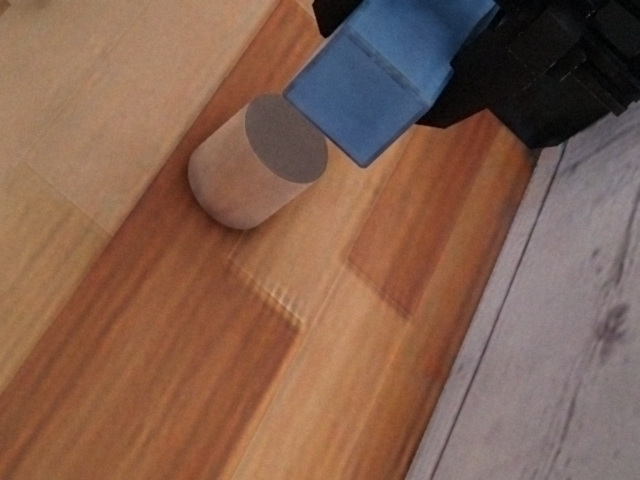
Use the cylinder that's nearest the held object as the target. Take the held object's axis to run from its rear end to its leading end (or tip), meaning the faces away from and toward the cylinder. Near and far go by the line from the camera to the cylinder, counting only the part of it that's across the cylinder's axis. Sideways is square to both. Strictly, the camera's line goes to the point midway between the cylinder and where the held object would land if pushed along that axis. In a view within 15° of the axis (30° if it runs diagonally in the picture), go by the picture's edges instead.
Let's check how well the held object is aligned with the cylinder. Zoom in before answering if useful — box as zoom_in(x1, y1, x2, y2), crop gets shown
zoom_in(210, 0, 510, 300)
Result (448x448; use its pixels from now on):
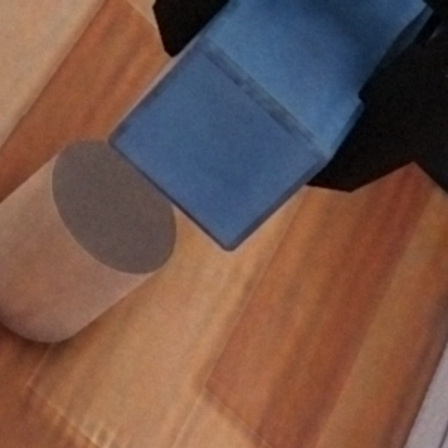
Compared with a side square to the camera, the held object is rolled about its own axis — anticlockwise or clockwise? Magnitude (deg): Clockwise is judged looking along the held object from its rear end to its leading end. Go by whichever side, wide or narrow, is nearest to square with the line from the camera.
anticlockwise, 5°
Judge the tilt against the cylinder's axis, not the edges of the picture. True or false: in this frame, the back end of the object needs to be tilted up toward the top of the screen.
False
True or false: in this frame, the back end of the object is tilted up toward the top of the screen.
True
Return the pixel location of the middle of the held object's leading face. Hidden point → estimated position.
[231, 112]
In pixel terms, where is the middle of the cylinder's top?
[115, 205]
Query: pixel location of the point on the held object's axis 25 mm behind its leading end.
[317, 26]
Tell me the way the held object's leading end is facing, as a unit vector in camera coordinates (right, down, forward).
[-0.55, 0.50, 0.67]
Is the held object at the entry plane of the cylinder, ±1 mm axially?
no
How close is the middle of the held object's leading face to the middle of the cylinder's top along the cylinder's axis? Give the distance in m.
0.0347 m
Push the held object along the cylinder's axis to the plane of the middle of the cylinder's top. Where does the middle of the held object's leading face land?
[116, 206]
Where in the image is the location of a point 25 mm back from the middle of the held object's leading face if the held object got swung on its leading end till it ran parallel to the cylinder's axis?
[323, 37]
